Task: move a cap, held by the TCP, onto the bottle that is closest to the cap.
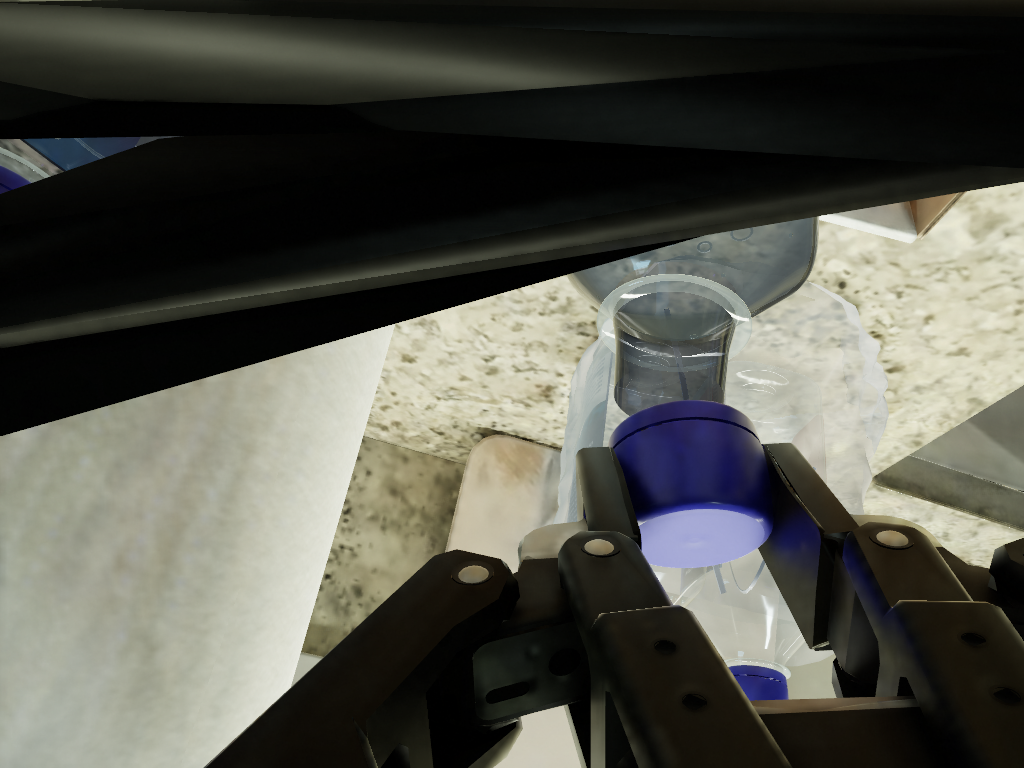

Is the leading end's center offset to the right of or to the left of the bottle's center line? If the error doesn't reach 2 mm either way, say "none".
right

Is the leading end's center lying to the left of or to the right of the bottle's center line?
right

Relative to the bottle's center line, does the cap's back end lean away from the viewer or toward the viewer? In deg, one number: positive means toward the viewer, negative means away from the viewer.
+1

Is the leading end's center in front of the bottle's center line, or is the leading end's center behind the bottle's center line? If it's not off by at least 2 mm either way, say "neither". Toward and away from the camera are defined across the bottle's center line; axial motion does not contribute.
neither

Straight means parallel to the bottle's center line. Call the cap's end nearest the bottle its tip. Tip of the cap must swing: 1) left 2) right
2
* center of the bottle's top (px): [668, 398]
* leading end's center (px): [680, 439]
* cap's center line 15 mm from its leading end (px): [689, 507]
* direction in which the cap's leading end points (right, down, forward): [0.00, -0.81, 0.58]
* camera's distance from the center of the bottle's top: 17.8 cm
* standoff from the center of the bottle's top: 0.98 cm
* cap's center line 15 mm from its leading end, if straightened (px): [677, 507]
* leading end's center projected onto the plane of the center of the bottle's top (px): [683, 397]
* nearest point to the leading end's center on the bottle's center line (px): [665, 439]
